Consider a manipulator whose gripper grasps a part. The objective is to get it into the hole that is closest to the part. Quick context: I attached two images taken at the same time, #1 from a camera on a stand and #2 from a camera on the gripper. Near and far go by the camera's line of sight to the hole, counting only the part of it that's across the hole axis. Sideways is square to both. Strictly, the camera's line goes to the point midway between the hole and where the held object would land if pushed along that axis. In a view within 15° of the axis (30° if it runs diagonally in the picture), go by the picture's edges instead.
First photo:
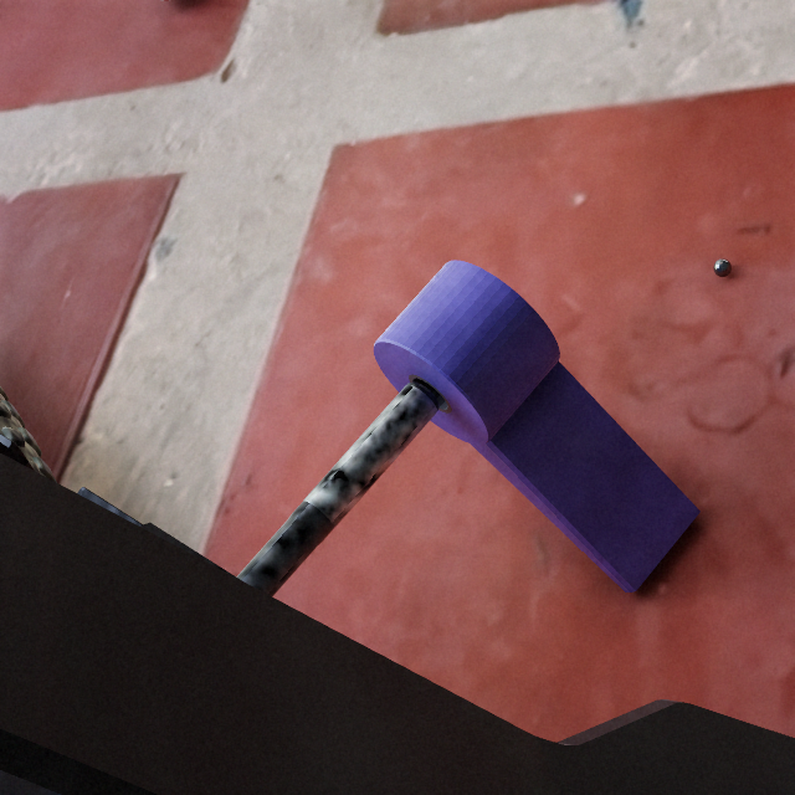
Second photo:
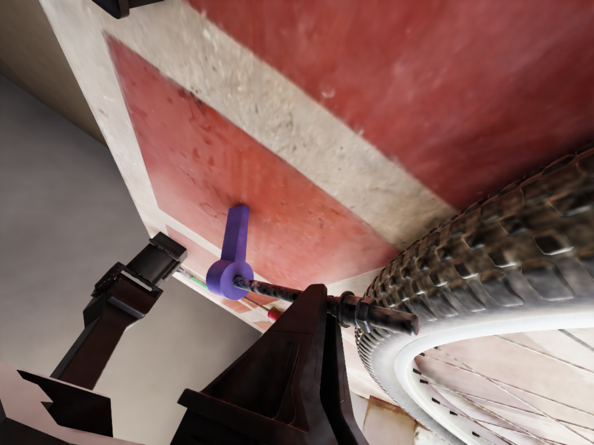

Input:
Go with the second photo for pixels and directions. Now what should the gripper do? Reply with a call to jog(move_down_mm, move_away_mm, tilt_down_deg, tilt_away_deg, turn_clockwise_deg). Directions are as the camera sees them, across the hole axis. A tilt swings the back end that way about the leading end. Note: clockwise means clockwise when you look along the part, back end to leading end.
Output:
jog(-1.5, 1.6, 0, 0, 0)
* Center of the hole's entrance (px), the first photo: x=430, y=394
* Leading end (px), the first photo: x=426, y=393
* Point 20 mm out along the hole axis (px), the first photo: x=373, y=458
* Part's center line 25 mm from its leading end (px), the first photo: x=355, y=473
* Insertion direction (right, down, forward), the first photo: [0.64, -0.72, 0.28]
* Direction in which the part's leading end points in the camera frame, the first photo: [0.64, -0.71, 0.29]
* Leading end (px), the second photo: x=236, y=281
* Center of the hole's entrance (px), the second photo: x=238, y=280
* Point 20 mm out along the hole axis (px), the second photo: x=251, y=283
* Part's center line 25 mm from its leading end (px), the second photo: x=253, y=286
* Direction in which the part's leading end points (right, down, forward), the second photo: [-0.73, 0.05, 0.69]
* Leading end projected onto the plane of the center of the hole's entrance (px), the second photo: x=236, y=281
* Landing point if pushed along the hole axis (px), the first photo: x=429, y=389

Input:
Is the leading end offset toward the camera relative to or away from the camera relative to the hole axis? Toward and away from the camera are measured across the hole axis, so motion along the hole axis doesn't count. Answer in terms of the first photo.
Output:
Toward
